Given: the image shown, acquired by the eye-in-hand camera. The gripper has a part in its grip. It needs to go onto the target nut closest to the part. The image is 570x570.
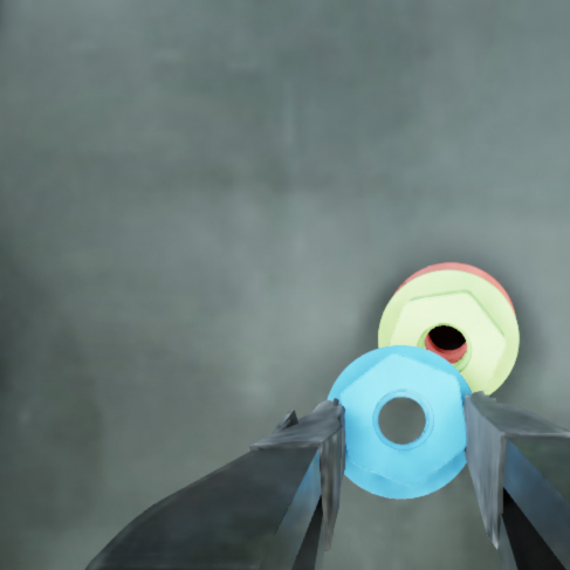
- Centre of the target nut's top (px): [444, 351]
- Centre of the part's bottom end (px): [400, 421]
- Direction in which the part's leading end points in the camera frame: [0.04, 0.06, 1.00]
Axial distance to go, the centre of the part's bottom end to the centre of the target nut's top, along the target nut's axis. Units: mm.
Hard to tell when looking along the axis: roughly 7 to 24 mm. A look from the side would settle it.
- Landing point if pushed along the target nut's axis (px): [405, 409]
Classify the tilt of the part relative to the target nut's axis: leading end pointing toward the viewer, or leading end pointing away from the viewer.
Away
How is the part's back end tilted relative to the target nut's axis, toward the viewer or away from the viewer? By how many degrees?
Toward, 22°
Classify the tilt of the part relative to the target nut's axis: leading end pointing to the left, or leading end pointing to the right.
Left
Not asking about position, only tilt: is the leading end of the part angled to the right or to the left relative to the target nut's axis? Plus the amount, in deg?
Left, 2°
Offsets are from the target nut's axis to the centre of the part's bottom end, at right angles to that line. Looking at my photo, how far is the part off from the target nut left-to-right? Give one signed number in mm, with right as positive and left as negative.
-3 mm
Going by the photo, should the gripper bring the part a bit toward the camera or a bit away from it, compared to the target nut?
A bit toward the camera, 16 mm.
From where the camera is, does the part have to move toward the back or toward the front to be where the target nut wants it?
front
